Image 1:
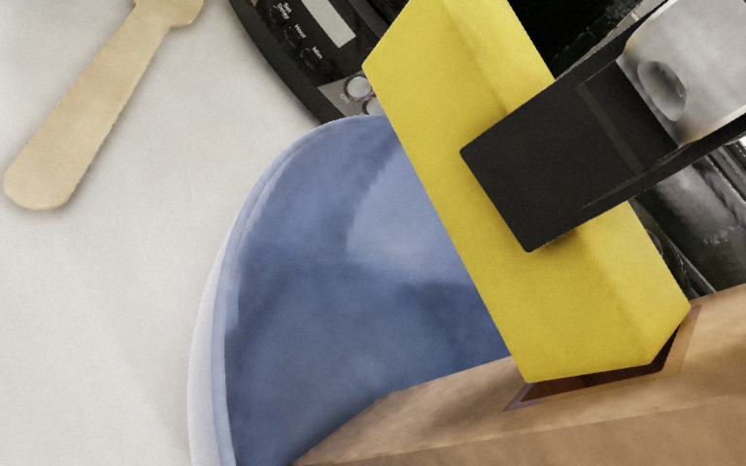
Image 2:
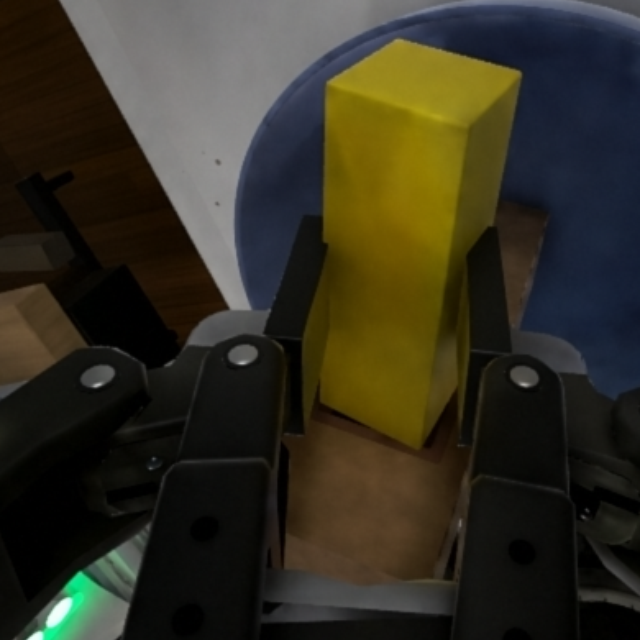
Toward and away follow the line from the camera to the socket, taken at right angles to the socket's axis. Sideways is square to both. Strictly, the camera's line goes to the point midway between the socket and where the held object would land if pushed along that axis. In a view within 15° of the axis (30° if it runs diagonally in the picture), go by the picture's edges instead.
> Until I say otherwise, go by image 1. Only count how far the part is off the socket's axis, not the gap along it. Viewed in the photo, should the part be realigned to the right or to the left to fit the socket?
Left
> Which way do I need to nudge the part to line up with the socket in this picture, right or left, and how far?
Left, 2 mm
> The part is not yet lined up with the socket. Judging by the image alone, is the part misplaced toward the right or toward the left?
Toward the right
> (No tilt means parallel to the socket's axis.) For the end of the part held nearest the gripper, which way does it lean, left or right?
right
